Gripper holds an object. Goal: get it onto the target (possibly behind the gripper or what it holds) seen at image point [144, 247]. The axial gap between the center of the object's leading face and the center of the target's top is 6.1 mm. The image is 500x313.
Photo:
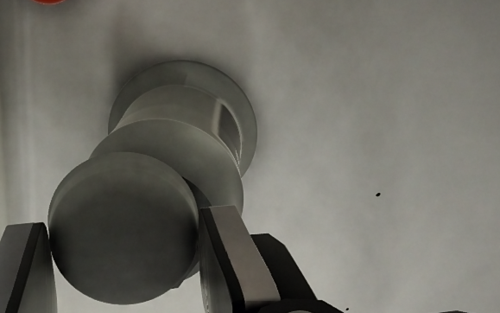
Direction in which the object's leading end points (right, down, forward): [-0.03, -0.47, 0.88]
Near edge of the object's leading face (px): [146, 154]
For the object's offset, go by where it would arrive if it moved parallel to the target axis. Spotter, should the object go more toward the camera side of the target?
No
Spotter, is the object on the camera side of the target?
Yes
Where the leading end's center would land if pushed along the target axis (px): [129, 210]
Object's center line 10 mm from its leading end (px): [123, 247]
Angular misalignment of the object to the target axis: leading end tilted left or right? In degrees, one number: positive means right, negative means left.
-10
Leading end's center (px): [123, 224]
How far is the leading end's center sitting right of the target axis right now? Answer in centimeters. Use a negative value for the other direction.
-0.58
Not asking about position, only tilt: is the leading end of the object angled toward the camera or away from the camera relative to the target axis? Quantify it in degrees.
Away, 7°
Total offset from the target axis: 0.92 cm
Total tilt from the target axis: 12°
